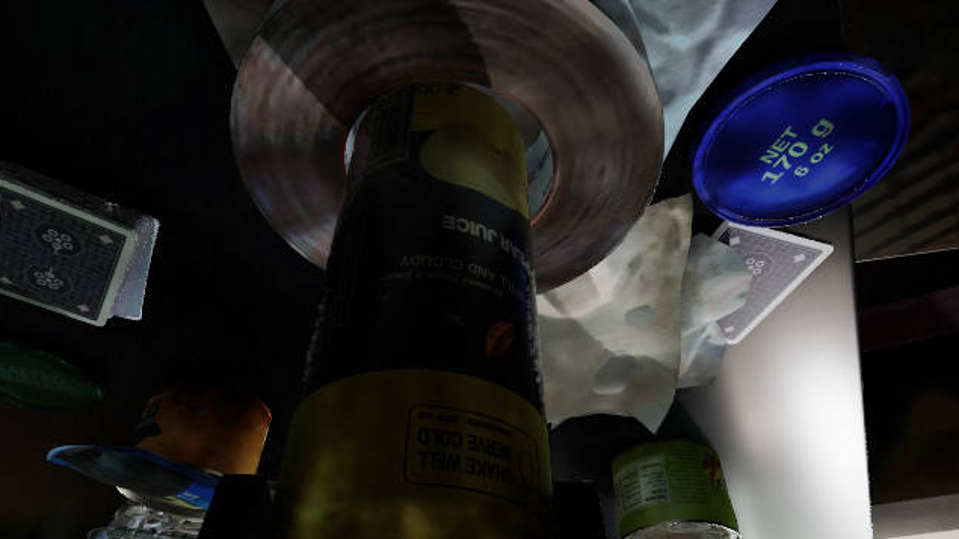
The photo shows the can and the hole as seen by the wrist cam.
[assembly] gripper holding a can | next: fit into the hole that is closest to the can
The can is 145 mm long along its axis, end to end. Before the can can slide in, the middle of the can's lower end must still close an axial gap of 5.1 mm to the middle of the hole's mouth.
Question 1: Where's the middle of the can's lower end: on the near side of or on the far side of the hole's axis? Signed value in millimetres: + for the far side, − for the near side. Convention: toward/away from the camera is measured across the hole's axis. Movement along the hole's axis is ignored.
-16

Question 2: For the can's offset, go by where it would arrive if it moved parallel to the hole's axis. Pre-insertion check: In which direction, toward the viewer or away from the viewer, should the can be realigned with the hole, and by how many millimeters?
Away from the viewer, 16 mm

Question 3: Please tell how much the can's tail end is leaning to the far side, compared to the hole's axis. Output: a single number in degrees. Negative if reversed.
0

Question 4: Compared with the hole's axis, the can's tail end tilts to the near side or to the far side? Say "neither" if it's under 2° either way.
neither

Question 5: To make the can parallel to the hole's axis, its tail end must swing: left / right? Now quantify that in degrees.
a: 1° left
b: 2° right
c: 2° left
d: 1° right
c

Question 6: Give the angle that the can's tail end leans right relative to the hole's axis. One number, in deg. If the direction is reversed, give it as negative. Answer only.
+2

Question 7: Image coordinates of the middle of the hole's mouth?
(448, 173)

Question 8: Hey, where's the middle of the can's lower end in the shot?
(441, 143)

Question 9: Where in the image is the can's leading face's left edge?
(367, 135)

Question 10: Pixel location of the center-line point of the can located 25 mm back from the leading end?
(437, 191)

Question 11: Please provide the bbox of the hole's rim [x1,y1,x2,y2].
[344, 80, 552, 247]

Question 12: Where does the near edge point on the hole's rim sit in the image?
(459, 79)

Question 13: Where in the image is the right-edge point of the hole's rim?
(551, 185)

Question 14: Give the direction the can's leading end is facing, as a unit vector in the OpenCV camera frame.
[0.00, -0.74, 0.68]

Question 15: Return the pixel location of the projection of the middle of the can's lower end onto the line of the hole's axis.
(447, 182)

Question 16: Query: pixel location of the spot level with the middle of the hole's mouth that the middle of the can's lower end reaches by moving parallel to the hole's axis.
(442, 134)
